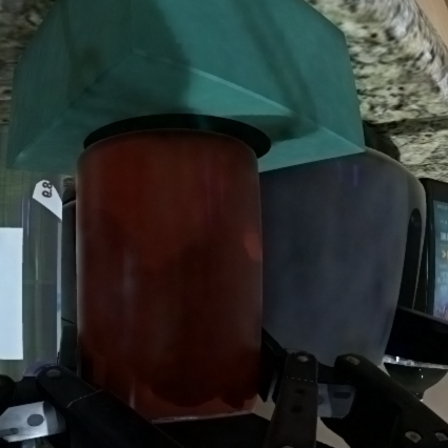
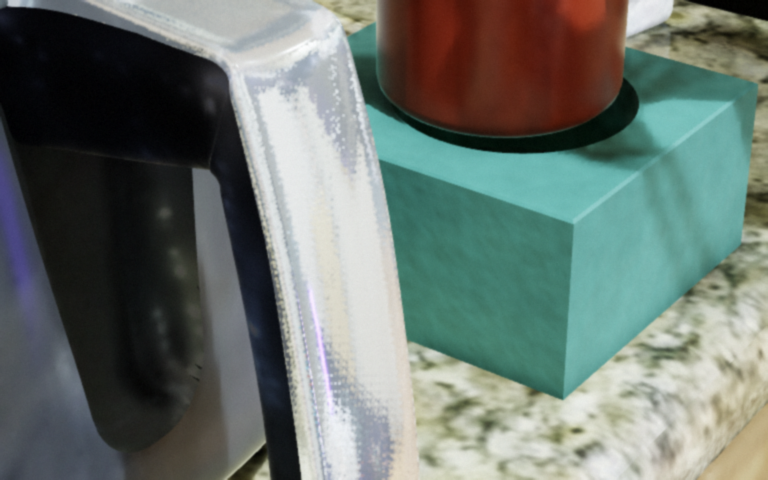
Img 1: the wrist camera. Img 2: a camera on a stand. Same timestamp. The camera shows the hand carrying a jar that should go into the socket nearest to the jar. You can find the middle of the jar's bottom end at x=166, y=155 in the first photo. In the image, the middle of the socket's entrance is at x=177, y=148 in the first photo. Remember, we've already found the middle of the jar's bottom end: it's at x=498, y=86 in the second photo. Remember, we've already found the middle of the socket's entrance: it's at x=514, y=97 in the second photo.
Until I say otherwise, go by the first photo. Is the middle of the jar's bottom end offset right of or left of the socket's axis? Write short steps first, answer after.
Leading end at x=166, y=155, socket at x=177, y=148
Gap along the axis ≈ 1.5 mm
Pushed straight in, it lands at x=166, y=151
Its miss has a component of 11.1 px left
Scale that way ≈ 2.53 px/mm
Offset = 11.1 / 2.53 = 4.4 mm
So: Left
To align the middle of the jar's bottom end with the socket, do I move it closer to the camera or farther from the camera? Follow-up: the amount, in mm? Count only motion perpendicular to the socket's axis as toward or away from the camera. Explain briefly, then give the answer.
The first photo: leading end at x=166, y=155, socket at x=177, y=148
The second photo: leading end at x=498, y=86, socket at x=514, y=97
Let g be the gap along the axis, d the offset away from the first photo's camera, and s the offset to the right in the first photo
s ≈ -4.4 mm
In the first photo it looks 2.7 mm out along the axis: 0.95 g + 0.3 d = 2.7
In the second photo it looks -4.6 mm across the axis (right is positive): -1.0 d + 0.1 s = -4.6
Solving: g = 1.5 mm, d = 4.2 mm
So: Closer, 4.2 mm
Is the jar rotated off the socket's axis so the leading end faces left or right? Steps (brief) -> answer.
Leading end at x=166, y=155
50 mm back along its center line: x=169, y=280
If it were straight, that would be at x=166, y=280
The difference has a component of 3.5 px right
At about 2.56 px/mm, that's 3.5 / 2.56 = 1.4 mm
Its rear end leans asin(1.4 / 50) = 2° that way, so its leading end points left
So: Left
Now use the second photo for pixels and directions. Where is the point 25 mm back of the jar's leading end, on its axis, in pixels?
x=501, y=7
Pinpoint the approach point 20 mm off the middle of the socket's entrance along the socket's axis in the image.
x=516, y=33
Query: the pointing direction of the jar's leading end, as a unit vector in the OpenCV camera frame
[-0.01, 0.86, 0.52]
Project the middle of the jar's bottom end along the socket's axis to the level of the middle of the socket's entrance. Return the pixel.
x=498, y=90
